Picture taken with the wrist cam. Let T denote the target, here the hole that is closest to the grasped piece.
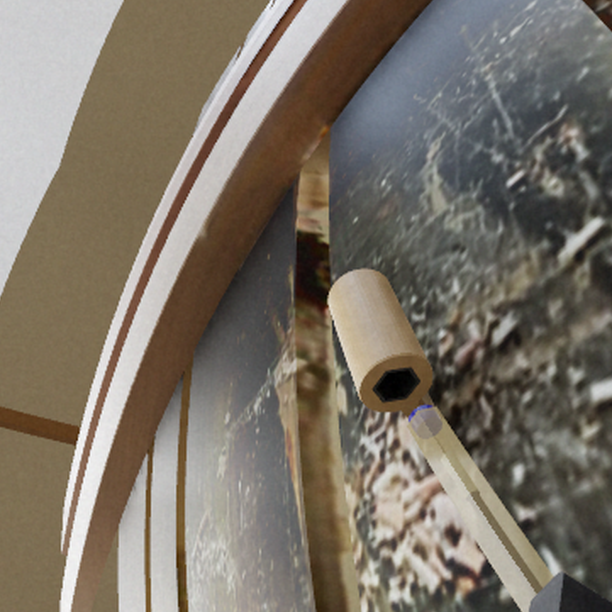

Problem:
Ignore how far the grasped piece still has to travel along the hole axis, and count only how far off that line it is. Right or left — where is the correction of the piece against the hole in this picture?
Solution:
Left
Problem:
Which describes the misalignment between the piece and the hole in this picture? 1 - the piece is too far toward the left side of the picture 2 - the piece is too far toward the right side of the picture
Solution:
2
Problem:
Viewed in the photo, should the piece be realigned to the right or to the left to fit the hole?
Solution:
Left
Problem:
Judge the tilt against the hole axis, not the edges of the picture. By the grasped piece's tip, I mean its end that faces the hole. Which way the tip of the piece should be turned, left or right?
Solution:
It should be turned to the right.
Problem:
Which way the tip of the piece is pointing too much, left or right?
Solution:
It points too much to the left.
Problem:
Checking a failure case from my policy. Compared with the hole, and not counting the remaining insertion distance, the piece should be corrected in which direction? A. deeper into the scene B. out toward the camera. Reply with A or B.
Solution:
A
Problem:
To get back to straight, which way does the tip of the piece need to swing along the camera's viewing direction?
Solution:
Toward the camera
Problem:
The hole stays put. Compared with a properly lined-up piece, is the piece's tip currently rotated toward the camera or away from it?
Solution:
The tip is rotated 4° away from the camera.
